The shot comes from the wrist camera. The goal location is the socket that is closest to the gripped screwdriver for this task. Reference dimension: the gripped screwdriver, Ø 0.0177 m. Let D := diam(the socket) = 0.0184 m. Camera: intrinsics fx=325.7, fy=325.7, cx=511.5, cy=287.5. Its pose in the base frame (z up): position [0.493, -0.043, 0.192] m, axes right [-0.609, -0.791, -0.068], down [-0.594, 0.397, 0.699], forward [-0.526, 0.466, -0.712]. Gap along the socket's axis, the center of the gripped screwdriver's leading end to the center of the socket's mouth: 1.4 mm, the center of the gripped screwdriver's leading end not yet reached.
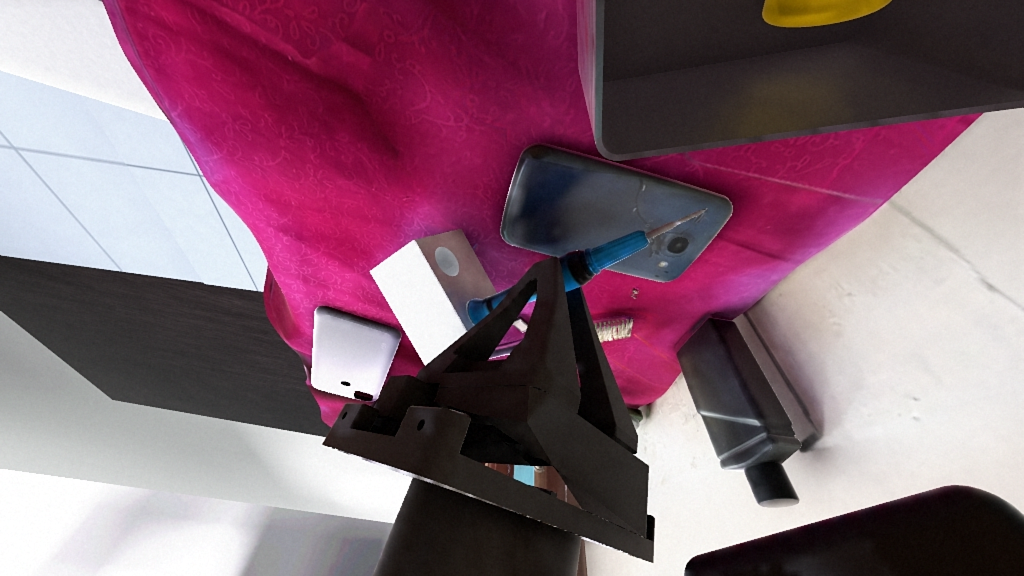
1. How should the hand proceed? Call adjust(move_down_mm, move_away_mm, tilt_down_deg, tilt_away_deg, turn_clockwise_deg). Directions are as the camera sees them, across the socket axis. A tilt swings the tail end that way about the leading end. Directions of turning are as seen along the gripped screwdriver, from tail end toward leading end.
adjust(0.0, 1.7, -1, 1, 0)
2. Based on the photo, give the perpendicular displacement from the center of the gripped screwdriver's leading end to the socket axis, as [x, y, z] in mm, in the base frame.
[-1.0, 0.0, -1.4]
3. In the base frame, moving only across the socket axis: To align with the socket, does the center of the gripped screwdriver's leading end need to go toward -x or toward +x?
-x
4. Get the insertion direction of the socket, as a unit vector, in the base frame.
[0.00, 1.00, 0.00]
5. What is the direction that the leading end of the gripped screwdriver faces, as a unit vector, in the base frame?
[0.00, 1.00, -0.03]
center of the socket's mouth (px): (477, 313)
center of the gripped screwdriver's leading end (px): (477, 313)
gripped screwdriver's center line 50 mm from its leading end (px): (552, 279)
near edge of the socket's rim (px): (468, 318)
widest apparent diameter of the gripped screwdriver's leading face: 31 px
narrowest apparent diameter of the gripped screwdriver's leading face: 19 px
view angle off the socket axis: 55°
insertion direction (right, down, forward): [-0.79, 0.40, 0.47]
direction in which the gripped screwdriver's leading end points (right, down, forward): [-0.79, 0.37, 0.49]
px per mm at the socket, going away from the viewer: 1.0
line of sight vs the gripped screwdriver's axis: 54°
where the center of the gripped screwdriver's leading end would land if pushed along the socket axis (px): (475, 314)
